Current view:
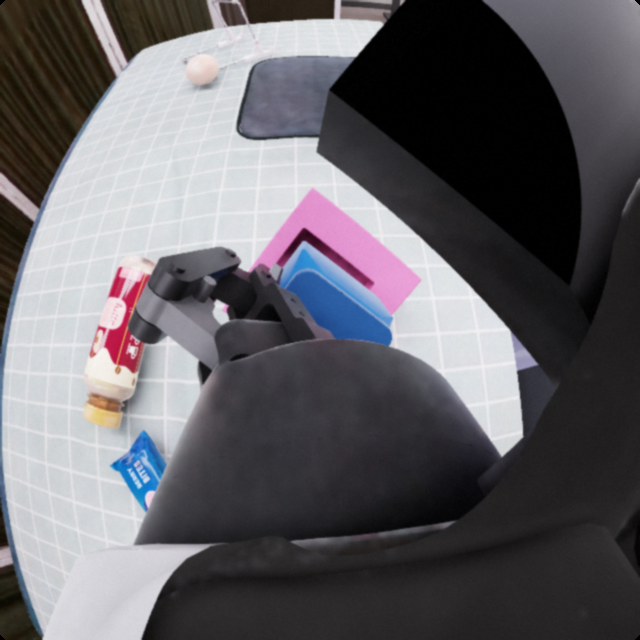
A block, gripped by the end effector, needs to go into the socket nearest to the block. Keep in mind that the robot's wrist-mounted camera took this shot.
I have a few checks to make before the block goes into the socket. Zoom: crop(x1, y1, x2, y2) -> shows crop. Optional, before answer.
crop(170, 140, 420, 390)
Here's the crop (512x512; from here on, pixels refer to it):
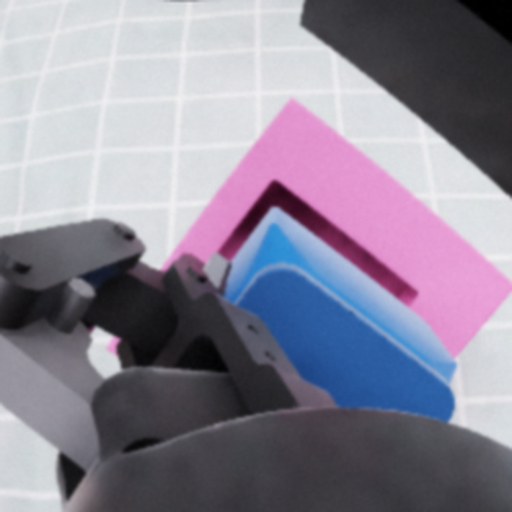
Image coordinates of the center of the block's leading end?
(293,341)
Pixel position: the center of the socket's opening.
(290,309)
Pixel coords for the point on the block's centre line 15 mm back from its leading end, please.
(294,357)
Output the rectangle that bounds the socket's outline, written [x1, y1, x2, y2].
[161, 178, 420, 427]
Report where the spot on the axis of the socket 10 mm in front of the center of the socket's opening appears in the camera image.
(292,317)
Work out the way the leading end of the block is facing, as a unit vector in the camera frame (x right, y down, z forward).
[-0.04, -0.36, 0.93]
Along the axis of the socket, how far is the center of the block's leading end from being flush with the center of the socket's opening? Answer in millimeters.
Can't tell exactly at this size: about 14 to 38 mm. A closer look would settle it.
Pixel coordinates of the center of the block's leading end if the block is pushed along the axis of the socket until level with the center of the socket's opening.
(290,320)
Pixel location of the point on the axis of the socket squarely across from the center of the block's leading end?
(294,329)
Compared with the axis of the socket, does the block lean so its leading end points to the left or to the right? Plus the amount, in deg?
1 deg right
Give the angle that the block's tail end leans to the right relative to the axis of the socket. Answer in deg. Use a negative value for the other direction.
-1
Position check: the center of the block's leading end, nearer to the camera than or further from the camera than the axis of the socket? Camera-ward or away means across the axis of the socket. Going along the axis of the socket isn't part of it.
Further
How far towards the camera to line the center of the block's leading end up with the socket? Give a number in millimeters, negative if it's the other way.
3.9
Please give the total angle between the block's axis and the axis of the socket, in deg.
1
